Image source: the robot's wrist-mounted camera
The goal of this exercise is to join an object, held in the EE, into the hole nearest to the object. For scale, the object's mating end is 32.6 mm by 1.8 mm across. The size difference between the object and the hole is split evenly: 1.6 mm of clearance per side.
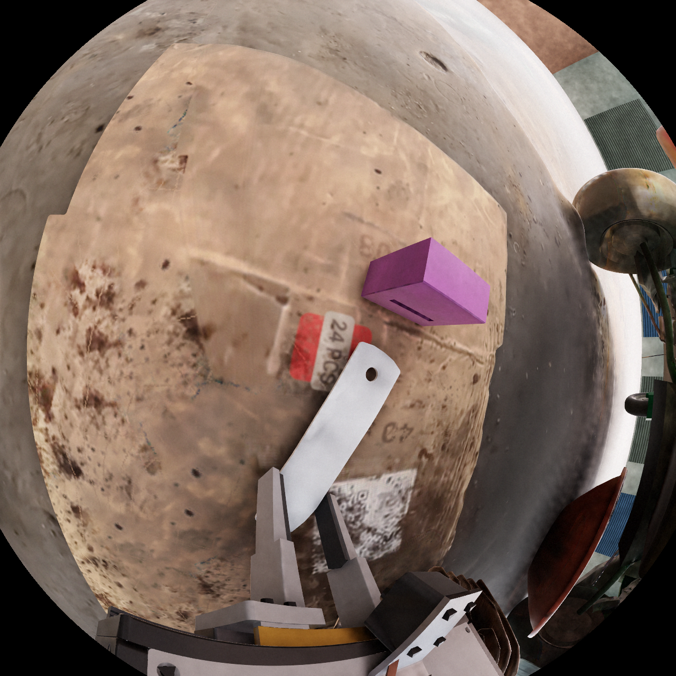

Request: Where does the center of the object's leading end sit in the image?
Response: (384, 353)
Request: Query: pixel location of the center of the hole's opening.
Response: (412, 311)
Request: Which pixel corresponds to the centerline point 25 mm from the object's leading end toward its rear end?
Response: (362, 389)
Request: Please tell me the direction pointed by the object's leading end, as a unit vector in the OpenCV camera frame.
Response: [0.52, -0.81, 0.26]
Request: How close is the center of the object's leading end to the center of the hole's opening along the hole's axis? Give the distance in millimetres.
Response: 30.5 mm
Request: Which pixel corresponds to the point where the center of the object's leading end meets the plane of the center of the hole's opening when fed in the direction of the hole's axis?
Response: (396, 304)
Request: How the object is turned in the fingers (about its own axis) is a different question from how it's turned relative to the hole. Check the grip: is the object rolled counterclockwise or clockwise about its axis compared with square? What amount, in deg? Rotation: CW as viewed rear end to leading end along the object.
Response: 7° counterclockwise
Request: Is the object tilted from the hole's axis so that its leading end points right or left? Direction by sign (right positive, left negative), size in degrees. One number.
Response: 14
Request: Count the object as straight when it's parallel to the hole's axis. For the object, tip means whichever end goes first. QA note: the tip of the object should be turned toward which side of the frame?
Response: Left
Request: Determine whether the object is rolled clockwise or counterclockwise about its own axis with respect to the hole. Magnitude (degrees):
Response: 6° counterclockwise
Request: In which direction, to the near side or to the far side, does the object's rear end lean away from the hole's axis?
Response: Near side
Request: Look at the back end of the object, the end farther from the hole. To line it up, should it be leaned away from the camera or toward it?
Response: Away
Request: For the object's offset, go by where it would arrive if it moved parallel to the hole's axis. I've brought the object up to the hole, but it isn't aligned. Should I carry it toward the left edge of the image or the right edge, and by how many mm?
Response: The right edge, 10.7 mm
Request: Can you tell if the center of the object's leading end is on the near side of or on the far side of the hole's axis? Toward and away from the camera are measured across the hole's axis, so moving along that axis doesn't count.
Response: Near side
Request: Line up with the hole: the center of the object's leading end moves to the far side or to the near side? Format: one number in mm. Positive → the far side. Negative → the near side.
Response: 4.2
